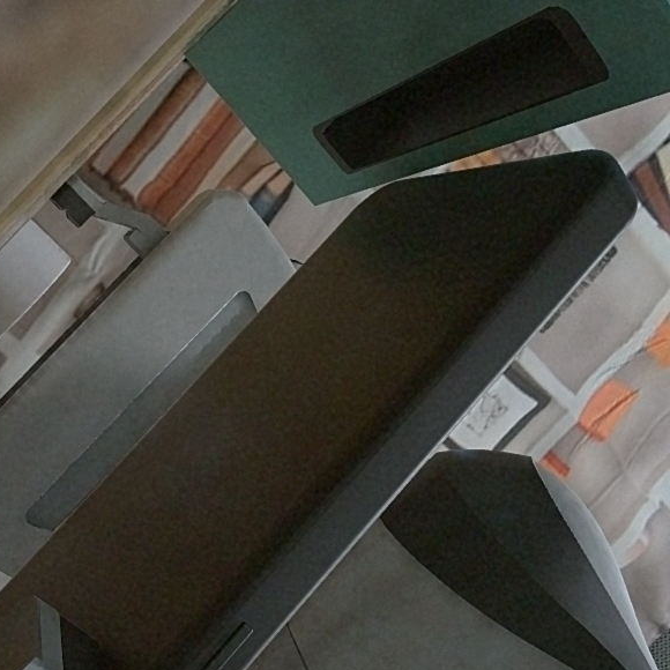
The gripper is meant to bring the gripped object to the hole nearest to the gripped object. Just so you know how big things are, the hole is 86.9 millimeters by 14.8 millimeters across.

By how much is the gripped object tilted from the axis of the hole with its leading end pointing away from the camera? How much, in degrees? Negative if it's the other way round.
-2

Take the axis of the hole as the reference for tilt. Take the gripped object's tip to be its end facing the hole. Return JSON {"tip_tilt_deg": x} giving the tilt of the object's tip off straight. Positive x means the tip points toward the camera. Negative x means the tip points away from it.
{"tip_tilt_deg": 2}

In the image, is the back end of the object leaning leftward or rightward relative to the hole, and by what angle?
Leftward, 2°

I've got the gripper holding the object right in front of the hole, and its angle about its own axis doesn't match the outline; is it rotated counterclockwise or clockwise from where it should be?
It's rotated 4° clockwise from where it should be.

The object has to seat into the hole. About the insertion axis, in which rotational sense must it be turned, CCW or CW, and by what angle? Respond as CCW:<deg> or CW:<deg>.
CCW:4

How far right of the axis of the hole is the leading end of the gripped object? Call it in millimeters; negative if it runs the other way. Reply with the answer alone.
21.7

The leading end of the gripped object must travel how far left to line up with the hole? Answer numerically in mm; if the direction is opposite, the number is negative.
21.7

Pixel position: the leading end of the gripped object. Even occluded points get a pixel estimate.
(495, 183)

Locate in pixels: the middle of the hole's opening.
(428, 109)

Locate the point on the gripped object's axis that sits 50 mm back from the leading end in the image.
(344, 350)

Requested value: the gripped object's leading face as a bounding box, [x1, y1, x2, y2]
[390, 140, 641, 212]

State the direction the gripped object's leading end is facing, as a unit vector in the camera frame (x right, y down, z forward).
[0.67, -0.73, 0.13]

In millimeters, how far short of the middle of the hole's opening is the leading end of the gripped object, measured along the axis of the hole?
4.6 mm

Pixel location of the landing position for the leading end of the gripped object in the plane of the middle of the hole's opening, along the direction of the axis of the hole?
(508, 168)
